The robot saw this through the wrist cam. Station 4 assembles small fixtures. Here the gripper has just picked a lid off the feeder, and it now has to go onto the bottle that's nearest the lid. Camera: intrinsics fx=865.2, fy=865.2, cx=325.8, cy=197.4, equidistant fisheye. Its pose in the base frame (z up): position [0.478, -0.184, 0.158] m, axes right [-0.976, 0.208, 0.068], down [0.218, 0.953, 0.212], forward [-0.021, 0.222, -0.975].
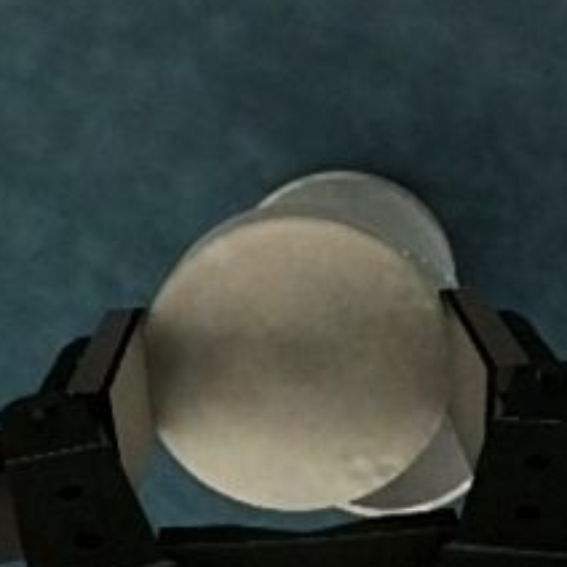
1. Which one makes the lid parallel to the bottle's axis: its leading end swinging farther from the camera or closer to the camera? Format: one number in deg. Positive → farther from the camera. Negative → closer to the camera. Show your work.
Leading end at [295, 339]
10 mm back along its center line: [296, 356]
If it were straight, that would be at [297, 359]
The difference has a component of 3.2 px closer to the camera
At about 5.09 px/mm, that's 3.2 / 5.09 = 0.6 mm
Its back end leans asin(0.6 / 10) = 3° that way, so its leading end points farther from the camera
Final answer: -3
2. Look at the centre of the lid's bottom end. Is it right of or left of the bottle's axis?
Left
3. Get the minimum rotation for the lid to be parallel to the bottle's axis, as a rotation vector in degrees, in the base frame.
[-4, 0, 0]
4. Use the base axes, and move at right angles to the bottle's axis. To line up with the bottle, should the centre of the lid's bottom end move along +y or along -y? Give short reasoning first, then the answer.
Move right ≈ 16.3 mm, along [-1.00, 0.00, 0.00]
Move farther from the camera ≈ 23.1 mm, along [0.00, 1.00, 0.00]
y: 16.3 × 0.0 + 23.1 × 1.0 = 23.1 mm
Final answer: +y
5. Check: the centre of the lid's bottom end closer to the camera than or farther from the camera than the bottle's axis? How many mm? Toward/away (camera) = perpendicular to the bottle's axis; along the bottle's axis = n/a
23.1 mm closer
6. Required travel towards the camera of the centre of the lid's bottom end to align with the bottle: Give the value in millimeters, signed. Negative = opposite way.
-23.1
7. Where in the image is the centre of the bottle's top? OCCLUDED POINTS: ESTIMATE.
[397, 418]
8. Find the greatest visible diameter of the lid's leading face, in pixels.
275
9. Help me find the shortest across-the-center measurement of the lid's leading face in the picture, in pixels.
260
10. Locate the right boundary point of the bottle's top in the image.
[512, 390]
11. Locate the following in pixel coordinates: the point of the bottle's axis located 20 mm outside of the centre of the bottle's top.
[413, 467]
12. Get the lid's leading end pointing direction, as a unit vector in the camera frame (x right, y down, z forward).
[-0.05, -0.15, 0.99]
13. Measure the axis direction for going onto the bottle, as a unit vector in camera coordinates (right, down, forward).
[-0.07, -0.21, 0.97]
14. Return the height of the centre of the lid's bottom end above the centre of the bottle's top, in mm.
2.7
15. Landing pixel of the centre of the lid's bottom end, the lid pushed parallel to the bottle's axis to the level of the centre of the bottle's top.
[294, 334]
